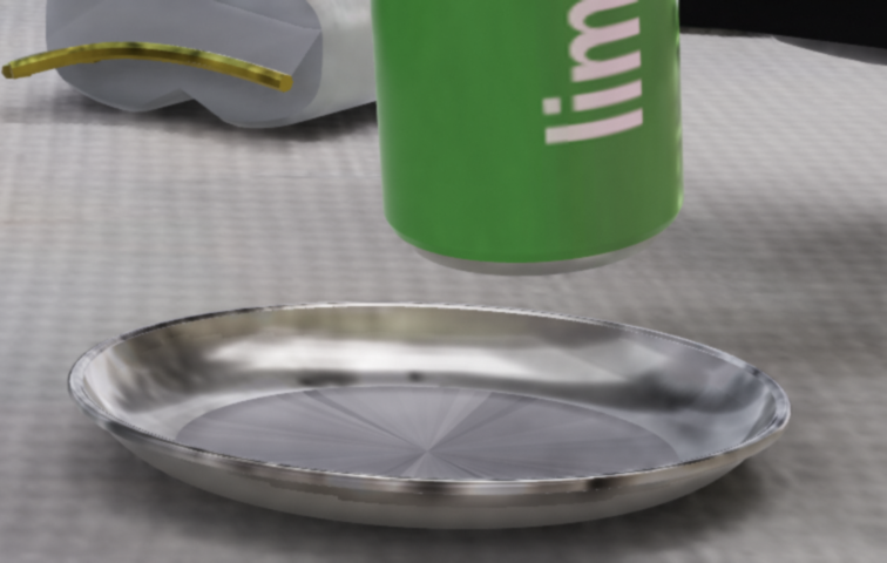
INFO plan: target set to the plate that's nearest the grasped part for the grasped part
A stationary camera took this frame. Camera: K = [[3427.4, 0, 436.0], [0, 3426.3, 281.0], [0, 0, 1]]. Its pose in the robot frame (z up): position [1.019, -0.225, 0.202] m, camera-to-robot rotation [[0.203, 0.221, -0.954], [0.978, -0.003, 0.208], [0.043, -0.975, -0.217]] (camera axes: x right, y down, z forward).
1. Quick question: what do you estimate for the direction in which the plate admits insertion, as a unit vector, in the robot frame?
[0.00, 0.00, -1.00]

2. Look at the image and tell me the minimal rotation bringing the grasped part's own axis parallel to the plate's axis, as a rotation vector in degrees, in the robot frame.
[-7, -7, 0]

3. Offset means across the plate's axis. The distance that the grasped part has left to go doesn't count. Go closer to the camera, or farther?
Closer.

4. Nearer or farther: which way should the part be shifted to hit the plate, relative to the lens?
Nearer

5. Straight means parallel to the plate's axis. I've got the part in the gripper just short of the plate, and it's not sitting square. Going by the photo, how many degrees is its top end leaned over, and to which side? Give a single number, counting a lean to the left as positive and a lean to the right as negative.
5°

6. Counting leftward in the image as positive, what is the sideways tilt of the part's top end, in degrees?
5°

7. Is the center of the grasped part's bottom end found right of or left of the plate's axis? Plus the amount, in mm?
Right, 18 mm

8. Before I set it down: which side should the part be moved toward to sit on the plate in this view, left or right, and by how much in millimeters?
Left, 18 millimeters

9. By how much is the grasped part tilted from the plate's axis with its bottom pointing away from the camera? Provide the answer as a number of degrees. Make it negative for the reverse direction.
9

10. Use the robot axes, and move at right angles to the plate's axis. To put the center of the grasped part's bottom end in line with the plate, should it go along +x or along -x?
+x

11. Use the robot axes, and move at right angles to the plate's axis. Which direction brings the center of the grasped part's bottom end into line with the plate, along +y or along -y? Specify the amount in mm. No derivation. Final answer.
-y, 21 mm
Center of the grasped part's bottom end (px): (534, 231)
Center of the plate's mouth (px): (429, 382)
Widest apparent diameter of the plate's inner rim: 690 px
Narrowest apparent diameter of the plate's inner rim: 170 px
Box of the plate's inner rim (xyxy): [85, 304, 773, 476]
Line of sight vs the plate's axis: 76 degrees
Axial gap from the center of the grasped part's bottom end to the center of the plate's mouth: 28 mm
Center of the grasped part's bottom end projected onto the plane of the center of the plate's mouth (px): (527, 373)
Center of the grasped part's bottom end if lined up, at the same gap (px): (436, 238)
